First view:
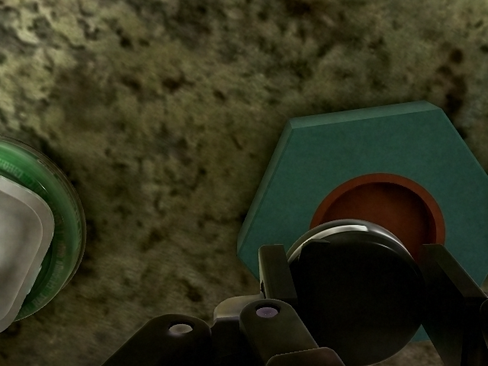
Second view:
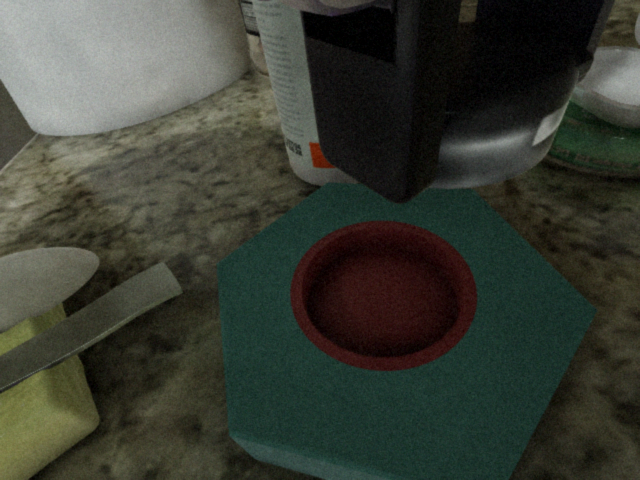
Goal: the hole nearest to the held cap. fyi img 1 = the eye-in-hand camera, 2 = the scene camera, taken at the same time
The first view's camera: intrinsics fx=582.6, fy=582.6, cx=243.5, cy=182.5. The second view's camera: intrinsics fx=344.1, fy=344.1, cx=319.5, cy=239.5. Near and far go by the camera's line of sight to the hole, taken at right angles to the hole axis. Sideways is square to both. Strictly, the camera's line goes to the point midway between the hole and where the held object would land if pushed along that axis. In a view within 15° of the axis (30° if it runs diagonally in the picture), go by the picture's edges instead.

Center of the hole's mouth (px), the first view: (376, 239)
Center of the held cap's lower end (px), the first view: (345, 282)
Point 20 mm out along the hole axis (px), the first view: (389, 262)
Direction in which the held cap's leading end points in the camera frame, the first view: [0.01, -0.26, 0.97]
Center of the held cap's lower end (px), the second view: (440, 129)
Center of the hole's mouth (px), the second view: (379, 282)
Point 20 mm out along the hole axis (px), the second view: (378, 229)
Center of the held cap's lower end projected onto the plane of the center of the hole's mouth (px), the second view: (425, 251)
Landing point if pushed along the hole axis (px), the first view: (328, 235)
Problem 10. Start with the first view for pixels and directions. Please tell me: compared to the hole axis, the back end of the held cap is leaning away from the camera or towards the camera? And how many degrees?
Towards, 1°
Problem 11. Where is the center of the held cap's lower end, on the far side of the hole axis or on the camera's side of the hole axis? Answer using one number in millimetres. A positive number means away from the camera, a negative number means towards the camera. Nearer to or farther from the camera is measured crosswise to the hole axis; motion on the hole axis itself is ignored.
-8.5
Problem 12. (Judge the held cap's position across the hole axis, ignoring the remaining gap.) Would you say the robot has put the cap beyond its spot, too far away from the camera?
No
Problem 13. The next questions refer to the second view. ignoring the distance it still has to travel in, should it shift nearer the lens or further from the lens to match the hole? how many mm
nearer the lens, 12.2 mm
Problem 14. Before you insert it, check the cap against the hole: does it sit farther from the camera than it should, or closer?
Farther
